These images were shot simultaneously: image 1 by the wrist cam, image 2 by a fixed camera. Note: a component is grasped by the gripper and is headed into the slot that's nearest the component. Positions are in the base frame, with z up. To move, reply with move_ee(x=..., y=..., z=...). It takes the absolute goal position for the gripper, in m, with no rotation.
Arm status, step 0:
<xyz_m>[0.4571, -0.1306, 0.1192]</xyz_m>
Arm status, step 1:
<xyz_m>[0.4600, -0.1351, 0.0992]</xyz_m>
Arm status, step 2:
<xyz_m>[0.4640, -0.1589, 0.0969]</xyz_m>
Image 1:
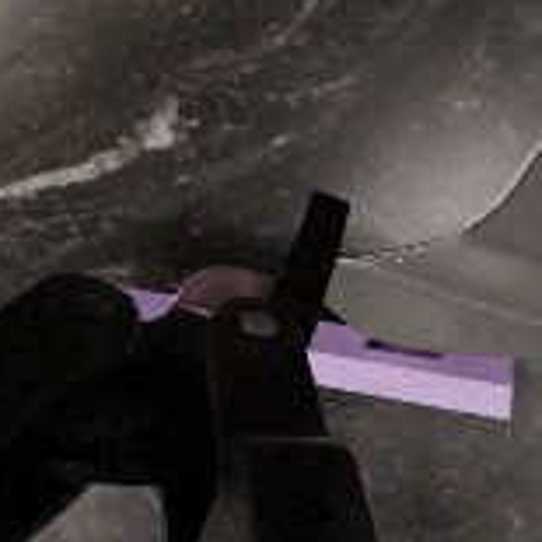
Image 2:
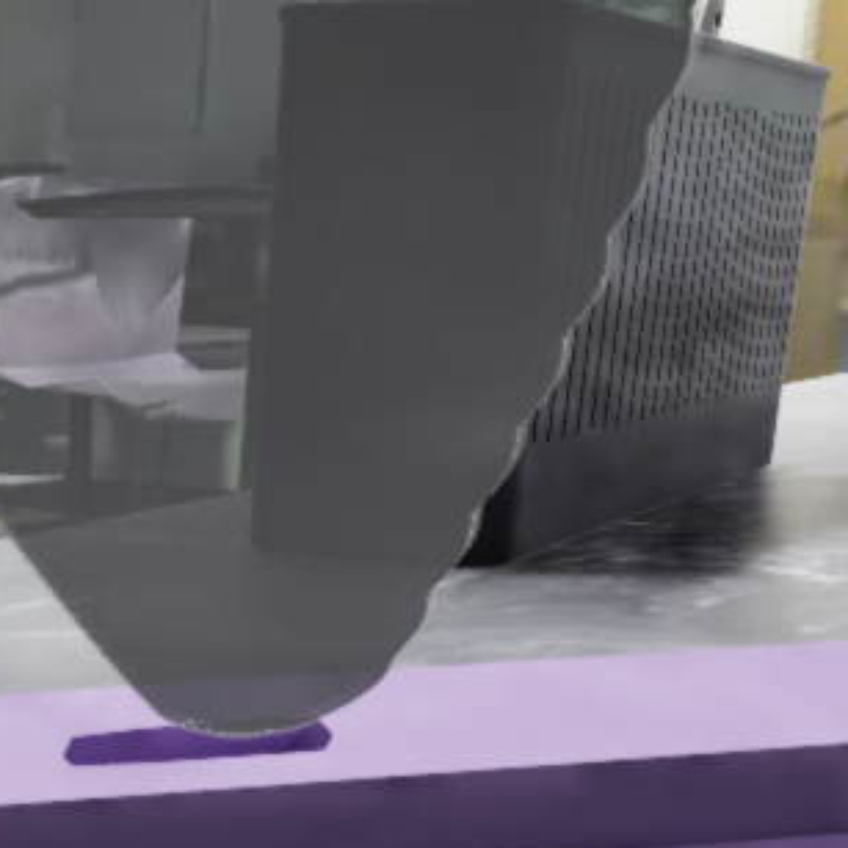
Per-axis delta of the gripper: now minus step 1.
[0.0040, -0.0238, -0.0023]
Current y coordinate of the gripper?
-0.1589 m
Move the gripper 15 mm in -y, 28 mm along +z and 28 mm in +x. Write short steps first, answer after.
Now at [0.4640, -0.1589, 0.0969]
Move by [0.0280, -0.0150, 0.0280]
x: 0.4640 + 0.0280 = 0.4920
y: -0.1589 - 0.0150 = -0.1739
z: 0.0969 + 0.0280 = 0.1249
Final answer: move_ee(x=0.4920, y=-0.1739, z=0.1249)
